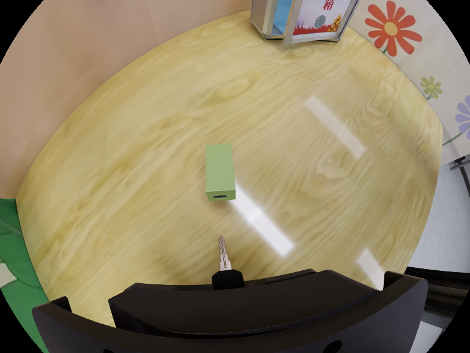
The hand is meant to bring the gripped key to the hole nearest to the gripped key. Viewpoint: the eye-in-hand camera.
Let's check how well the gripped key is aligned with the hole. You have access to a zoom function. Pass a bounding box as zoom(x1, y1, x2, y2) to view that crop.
zoom(150, 170, 270, 290)
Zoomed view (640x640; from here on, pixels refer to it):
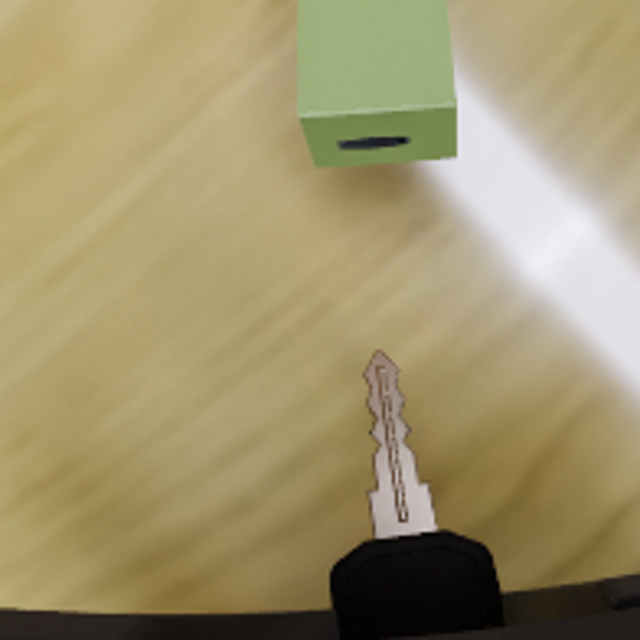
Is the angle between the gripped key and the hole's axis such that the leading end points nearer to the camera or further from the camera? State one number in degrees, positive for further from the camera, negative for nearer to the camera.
-1.6
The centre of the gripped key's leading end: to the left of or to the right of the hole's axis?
Left
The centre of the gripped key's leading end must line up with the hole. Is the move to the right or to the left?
Right
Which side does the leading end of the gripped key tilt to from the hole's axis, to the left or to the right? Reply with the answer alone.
Left
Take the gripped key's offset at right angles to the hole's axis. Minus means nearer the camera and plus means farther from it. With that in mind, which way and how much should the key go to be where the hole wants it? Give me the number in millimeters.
-2 mm
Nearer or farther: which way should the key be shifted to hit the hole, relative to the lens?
Nearer
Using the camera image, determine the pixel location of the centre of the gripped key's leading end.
(378, 350)
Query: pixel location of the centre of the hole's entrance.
(373, 143)
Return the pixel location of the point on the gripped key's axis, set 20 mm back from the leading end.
(400, 500)
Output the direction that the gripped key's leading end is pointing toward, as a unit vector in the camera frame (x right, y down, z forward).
[-0.16, -0.85, 0.50]
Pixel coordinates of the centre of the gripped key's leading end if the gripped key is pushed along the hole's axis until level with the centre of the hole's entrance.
(368, 149)
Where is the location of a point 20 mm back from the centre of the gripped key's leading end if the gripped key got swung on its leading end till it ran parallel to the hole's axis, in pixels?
(388, 501)
